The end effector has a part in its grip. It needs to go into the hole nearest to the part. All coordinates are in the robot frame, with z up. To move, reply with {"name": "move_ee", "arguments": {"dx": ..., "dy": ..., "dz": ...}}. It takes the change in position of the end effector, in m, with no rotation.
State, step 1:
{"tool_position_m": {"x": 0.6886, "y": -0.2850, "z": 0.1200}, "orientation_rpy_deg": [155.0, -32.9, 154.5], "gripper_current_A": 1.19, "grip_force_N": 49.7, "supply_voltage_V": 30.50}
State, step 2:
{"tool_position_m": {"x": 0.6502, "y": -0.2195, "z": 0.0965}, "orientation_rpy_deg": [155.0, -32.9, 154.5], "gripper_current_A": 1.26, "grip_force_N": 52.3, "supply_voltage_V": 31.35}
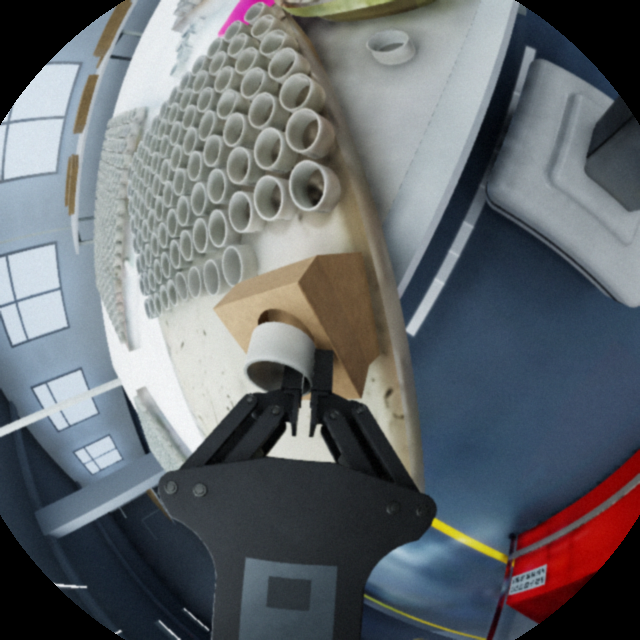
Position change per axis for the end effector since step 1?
{"x": -0.0384, "y": 0.0655, "z": -0.0235}
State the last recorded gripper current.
1.26 A
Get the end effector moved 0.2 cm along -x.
{"name": "move_ee", "arguments": {"dx": -0.0020, "dy": 0.0000, "dz": 0.0000}}
